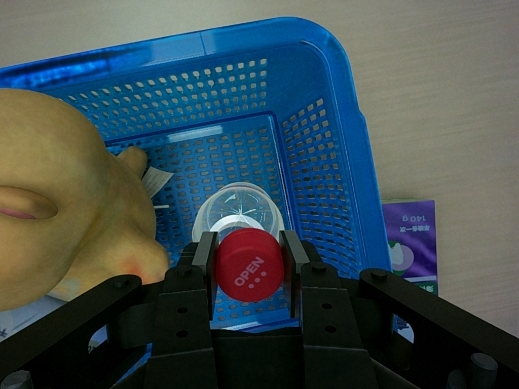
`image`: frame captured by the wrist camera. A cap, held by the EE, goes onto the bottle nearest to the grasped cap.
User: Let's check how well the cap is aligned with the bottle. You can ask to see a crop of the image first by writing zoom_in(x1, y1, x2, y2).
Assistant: zoom_in(180, 190, 320, 330)
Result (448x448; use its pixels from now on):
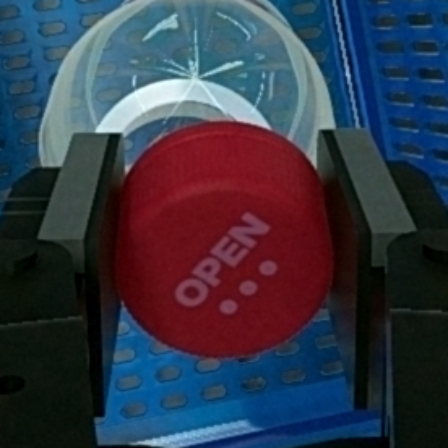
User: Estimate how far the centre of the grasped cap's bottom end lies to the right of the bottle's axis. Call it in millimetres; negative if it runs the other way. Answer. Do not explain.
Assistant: 6.0
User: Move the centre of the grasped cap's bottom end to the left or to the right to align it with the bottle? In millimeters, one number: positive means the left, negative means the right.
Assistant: 6.0
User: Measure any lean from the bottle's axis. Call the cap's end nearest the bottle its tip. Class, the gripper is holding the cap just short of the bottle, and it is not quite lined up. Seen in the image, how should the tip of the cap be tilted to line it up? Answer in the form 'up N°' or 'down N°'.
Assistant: down 19.6°
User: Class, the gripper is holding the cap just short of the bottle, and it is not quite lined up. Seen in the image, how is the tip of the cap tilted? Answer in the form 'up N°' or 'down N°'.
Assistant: up 19.6°
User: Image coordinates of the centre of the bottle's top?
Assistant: [183, 179]
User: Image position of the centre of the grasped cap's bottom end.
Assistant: [222, 211]
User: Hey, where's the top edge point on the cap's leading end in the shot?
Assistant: [222, 119]
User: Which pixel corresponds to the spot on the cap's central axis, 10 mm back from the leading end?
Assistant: [224, 253]
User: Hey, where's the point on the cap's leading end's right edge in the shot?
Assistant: [325, 209]
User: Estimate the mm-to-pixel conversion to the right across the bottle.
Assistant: 6.3
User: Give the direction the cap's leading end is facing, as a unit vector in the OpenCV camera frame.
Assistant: [-0.05, -0.39, 0.92]
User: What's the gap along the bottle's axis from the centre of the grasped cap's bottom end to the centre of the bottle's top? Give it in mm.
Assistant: Can't tell exactly from nearly end-on: probably 9 to 28 mm. A side view would help.
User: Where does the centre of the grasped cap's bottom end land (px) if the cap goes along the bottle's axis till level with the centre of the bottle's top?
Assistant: [221, 177]
